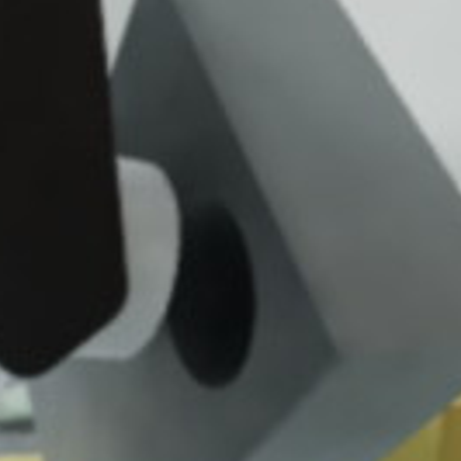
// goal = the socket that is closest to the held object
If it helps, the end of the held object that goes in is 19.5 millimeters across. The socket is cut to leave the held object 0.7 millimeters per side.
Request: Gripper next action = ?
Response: Swing the held object's tail end 10.5 degrees down in the image and 2.9 degrees farther from the camera, pivoting on its leading end. Move the held object 4 mm down in the image and 3 mm farther from the camera. Then push it straight in.
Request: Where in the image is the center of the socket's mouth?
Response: (203, 291)
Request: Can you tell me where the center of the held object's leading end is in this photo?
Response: (132, 260)
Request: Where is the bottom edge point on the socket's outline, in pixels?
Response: (211, 390)
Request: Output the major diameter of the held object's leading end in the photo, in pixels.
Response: 197
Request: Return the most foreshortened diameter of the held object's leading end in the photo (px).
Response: 83
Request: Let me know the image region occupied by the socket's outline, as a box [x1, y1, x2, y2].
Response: [162, 194, 255, 388]
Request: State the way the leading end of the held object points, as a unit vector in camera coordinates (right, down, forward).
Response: [0.87, 0.13, 0.48]
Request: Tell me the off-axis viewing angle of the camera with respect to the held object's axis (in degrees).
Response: 65.8
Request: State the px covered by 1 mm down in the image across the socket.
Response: 9.4
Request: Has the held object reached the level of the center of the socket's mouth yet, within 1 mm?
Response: no
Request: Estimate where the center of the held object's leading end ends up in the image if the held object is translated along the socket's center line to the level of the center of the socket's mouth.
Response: (212, 255)
